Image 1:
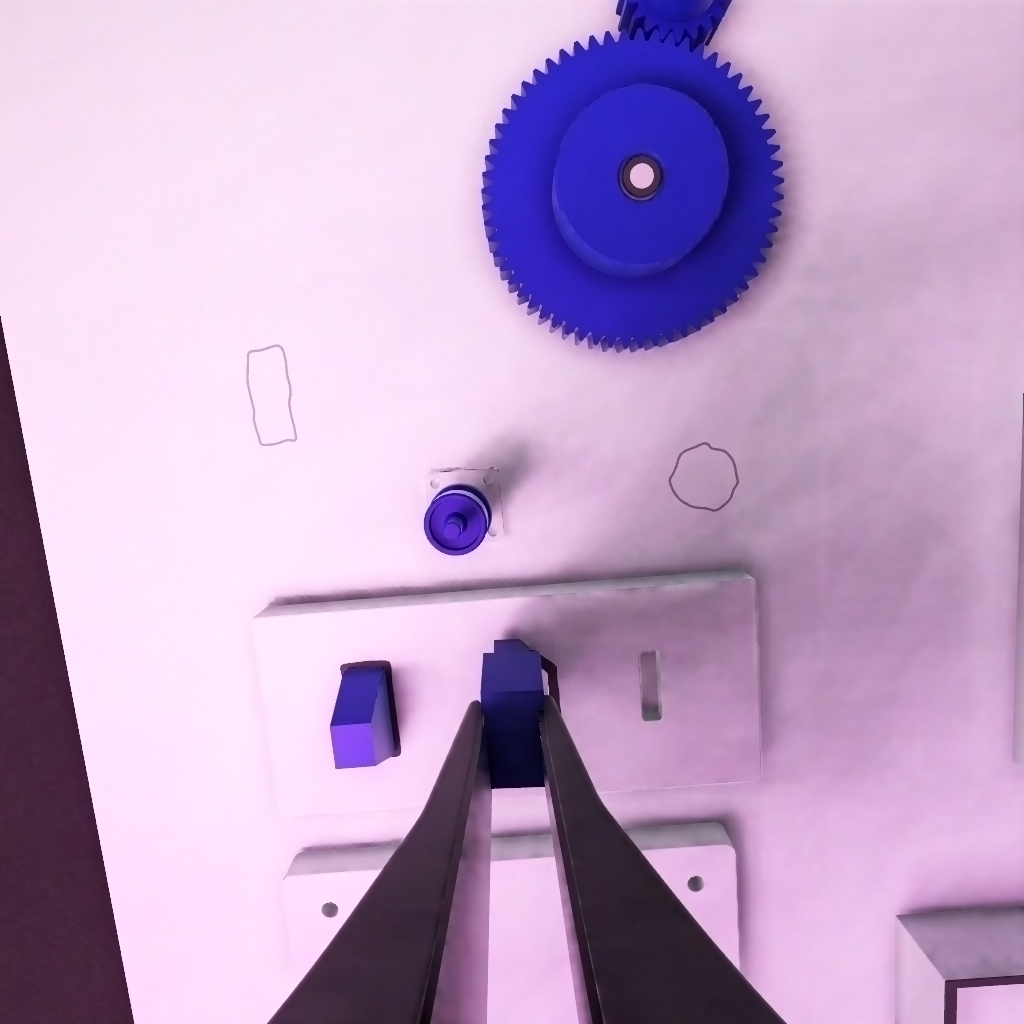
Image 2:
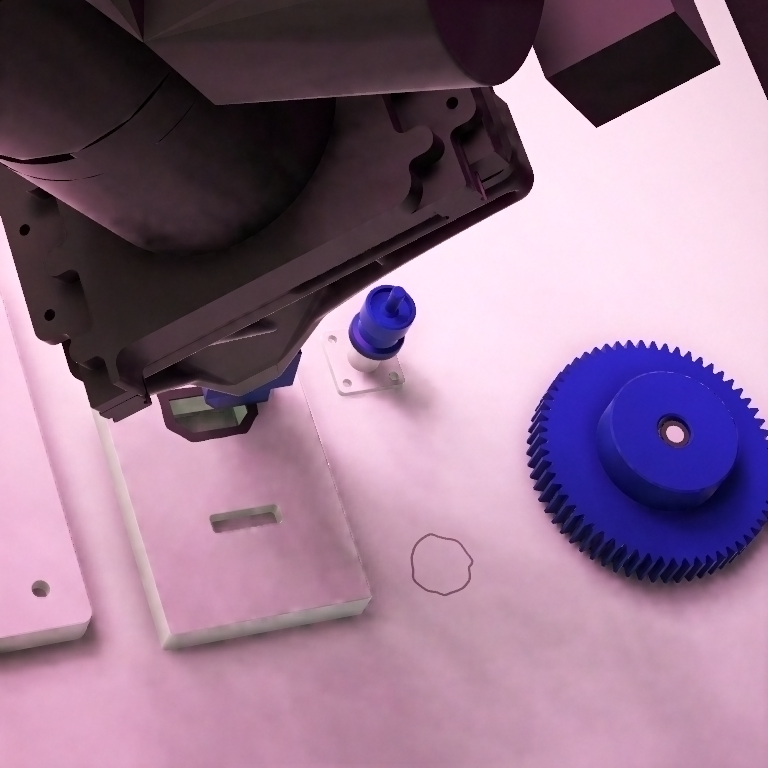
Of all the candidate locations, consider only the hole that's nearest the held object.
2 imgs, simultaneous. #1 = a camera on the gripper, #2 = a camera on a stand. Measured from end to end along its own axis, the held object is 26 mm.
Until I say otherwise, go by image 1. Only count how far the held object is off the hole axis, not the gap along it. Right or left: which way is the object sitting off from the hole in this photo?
left
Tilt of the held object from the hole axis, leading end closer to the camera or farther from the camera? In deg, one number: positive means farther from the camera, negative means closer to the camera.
-6.5
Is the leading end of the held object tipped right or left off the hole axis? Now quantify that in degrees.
left, 0.5 degrees
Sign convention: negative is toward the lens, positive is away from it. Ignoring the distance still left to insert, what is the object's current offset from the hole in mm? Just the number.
-7.1
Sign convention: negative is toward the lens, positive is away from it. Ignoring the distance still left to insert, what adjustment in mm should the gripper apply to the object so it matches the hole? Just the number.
7.1
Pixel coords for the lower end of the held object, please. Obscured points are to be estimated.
(512,672)
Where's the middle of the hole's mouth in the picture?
(528,697)
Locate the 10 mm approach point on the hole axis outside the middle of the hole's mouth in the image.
(529,717)
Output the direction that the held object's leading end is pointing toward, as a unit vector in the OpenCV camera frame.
[-0.01, -0.26, 0.97]
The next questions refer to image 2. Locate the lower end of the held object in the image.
(237,391)
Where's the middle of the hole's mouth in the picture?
(210,411)
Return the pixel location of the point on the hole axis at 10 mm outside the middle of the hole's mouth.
(219,391)
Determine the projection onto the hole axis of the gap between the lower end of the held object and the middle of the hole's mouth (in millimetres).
2.1 mm
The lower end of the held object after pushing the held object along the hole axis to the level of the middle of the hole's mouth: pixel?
(235,395)
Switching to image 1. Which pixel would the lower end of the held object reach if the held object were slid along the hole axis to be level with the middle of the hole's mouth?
(512,668)
